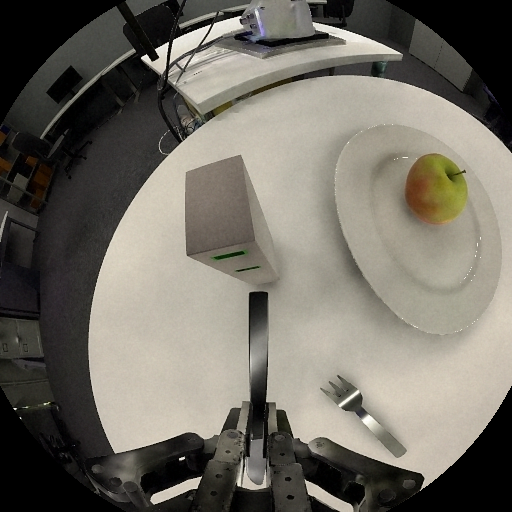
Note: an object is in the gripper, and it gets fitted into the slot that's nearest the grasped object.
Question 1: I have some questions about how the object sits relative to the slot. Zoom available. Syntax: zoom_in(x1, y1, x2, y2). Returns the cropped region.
zoom_in(170, 260, 320, 410)
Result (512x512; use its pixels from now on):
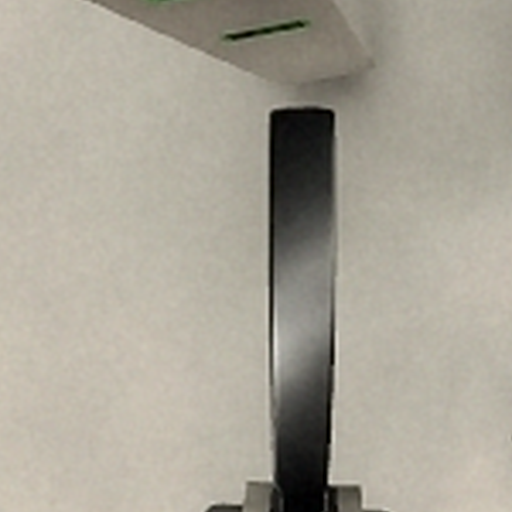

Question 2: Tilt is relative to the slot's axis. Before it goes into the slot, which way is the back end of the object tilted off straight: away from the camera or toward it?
The back end is tilted 12° away from the camera.

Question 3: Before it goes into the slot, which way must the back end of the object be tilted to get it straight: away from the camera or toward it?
The back end must be tilted 12° toward the camera.

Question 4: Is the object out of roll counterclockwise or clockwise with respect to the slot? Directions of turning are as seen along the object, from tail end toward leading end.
Clockwise

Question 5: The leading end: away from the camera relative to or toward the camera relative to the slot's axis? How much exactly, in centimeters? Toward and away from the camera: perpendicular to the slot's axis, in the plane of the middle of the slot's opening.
Can't tell exactly from this view: probably between 0.50 cm toward and 0.70 cm away. A closer look or another angle would help.

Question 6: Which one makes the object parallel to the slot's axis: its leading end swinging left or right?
Left

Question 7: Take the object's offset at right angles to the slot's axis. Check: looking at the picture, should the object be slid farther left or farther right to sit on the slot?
Farther left

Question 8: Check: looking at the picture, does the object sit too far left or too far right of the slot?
Too far right
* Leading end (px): x=301, y=108
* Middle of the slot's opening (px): x=265, y=31
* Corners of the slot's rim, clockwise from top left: x=225, y=35, x=299, y=21, x=305, y=26, x=233, y=40
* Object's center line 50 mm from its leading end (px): x=299, y=373
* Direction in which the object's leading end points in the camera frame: [0.01, -1.00, 0.06]
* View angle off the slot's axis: 78°
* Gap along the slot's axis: 1.36 cm
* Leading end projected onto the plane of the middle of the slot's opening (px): x=289, y=29
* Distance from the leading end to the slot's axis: 0.45 cm
